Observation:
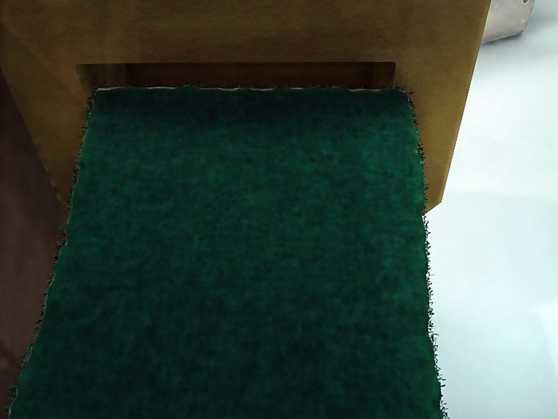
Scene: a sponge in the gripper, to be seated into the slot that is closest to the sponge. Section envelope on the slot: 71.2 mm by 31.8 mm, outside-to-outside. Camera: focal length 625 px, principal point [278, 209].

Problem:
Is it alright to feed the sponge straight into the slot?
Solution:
Not yet. Tilt the sponge's rear end 4° nearer to the camera, pivoting on its leading end. Shift the sponge 3.9 mm to the left and 0.5 mm further from the camera. Then push it straight in.
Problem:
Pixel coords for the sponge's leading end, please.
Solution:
[254, 128]
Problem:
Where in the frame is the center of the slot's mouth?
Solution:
[238, 117]
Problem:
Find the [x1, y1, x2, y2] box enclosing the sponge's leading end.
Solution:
[93, 77, 411, 171]
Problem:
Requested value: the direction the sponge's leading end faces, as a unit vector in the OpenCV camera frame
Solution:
[0.03, -0.80, 0.60]
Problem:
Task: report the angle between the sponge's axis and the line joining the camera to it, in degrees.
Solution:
46°
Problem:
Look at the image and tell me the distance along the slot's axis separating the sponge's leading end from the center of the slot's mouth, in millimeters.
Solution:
3.7 mm
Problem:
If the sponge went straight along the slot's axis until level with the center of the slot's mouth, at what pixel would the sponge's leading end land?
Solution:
[255, 117]
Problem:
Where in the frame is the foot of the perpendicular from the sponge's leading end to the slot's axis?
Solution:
[237, 128]
